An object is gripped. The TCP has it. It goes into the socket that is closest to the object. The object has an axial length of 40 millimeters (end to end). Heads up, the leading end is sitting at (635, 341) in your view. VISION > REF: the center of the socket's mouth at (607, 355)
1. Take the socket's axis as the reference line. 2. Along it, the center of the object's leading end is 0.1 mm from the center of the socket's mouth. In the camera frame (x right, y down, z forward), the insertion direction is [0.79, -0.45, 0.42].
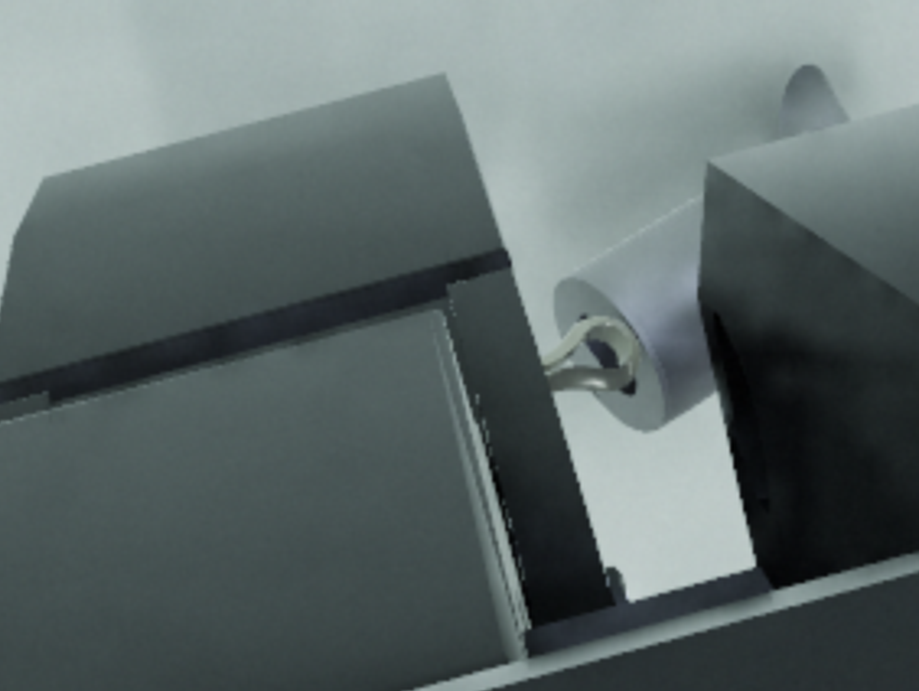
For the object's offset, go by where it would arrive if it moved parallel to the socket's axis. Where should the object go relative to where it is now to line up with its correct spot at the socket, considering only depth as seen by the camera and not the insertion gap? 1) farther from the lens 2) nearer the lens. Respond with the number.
1
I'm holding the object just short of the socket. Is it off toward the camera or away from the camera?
It's off toward the camera.
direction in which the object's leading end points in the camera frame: [0.87, -0.28, 0.39]
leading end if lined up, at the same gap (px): (606, 355)
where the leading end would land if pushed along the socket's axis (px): (636, 341)
